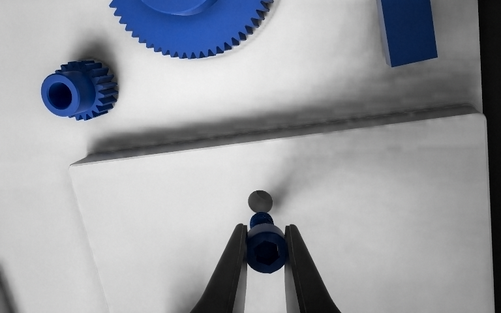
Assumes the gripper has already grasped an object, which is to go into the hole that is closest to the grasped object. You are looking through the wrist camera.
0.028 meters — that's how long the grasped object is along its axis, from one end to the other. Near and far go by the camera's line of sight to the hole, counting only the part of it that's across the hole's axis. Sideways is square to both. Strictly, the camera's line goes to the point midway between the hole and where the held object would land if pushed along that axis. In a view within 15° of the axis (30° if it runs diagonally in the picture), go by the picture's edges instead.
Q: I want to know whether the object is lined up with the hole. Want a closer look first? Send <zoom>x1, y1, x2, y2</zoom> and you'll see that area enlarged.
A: <zoom>200, 160, 330, 290</zoom>
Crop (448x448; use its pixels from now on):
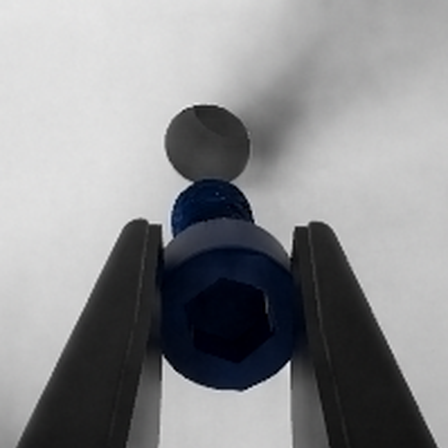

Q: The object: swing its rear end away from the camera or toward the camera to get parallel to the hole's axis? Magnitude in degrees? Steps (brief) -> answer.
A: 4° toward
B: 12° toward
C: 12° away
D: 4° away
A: Leading end at x=211, y=215
20 mm back along its center line: x=223, y=285
If it were straight, that would be at x=169, y=309
The difference has a component of 40.9 px toward the camera
At about 9.97 px/mm, that's 40.9 / 9.97 = 4.1 mm
Its rear end leans asin(4.1 / 20) = 12° that way, so its leading end points away from the camera
Answer: C

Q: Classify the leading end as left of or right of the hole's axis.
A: right

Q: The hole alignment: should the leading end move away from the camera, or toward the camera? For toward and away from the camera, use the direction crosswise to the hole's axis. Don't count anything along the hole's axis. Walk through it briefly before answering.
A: Leading end at x=211, y=215, hole at x=207, y=145
Gap along the axis ≈ 6.1 mm
Pushed straight in, it lands at x=221, y=191
Its miss has a component of 35.3 px away from the camera
Scale that way ≈ 8.64 px/mm
Offset = 35.3 / 8.64 = 4.1 mm
Answer: toward

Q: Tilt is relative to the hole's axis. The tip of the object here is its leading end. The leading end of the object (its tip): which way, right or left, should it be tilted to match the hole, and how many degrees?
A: Right, 10°

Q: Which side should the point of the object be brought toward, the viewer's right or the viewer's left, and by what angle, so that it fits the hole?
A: The viewer's right, 10°

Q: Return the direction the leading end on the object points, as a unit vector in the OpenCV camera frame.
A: [-0.03, -0.15, 0.99]

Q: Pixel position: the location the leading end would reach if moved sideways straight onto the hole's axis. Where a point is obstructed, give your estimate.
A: x=196, y=168
